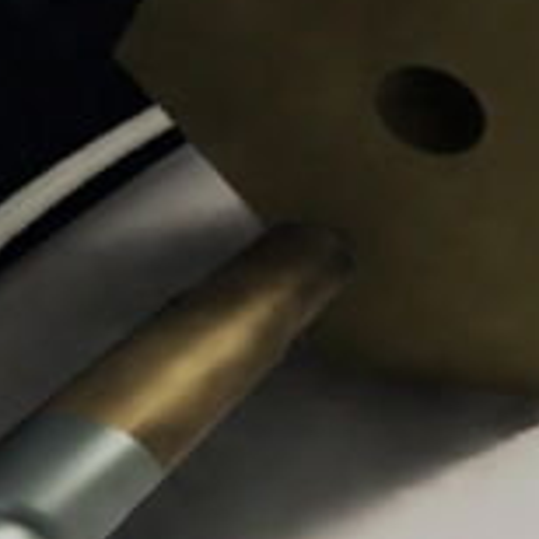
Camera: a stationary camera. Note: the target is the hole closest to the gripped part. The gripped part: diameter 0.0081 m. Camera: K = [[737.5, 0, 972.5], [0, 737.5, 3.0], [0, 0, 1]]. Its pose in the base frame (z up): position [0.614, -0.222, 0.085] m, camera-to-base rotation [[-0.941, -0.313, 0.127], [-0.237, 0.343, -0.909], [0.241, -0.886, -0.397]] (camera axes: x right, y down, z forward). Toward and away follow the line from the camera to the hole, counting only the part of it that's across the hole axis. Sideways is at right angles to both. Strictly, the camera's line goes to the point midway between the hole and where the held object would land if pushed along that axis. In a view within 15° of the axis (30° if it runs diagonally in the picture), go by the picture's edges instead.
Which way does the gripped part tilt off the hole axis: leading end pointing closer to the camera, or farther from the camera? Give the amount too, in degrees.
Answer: closer, 4 deg
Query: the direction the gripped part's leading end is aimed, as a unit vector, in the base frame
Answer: [0.23, -0.97, 0.05]
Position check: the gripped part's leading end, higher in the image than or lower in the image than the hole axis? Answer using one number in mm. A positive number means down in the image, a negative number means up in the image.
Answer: 2.1
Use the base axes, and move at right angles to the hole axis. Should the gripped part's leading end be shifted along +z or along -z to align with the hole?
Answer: +z
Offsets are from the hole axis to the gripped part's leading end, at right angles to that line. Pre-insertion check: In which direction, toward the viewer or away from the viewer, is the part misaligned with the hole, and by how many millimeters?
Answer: Away from the viewer, 9.4 mm
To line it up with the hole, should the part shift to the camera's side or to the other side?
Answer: the camera's side
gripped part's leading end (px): (322, 242)
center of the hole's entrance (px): (430, 111)
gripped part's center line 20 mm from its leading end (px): (53, 488)
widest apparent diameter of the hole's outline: 116 px
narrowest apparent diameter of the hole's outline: 81 px
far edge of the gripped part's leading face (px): (300, 261)
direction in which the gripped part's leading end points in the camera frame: [0.02, -0.45, 0.89]
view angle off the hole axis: 46 deg
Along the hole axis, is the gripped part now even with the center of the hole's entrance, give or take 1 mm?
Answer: no
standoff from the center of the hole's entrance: 8.2 mm
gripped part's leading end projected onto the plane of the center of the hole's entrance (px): (390, 180)
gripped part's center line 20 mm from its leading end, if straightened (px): (62, 480)
